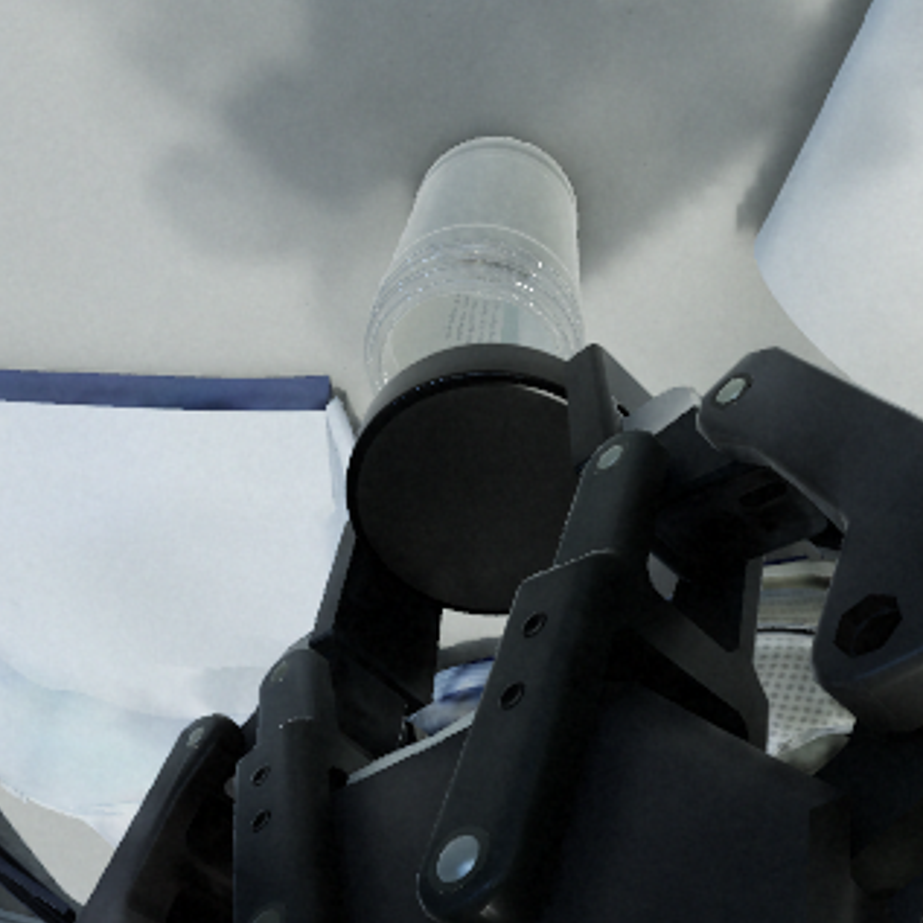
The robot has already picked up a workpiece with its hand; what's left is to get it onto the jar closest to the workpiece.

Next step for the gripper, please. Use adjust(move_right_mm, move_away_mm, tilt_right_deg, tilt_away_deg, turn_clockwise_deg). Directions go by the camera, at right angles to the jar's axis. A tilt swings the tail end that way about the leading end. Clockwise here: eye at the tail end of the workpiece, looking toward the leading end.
adjust(-6.7, -2.7, -1, 6, 0)
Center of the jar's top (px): [469, 376]
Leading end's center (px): [493, 468]
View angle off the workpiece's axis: 30 degrees
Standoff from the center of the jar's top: 27.7 mm
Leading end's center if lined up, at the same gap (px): [457, 451]
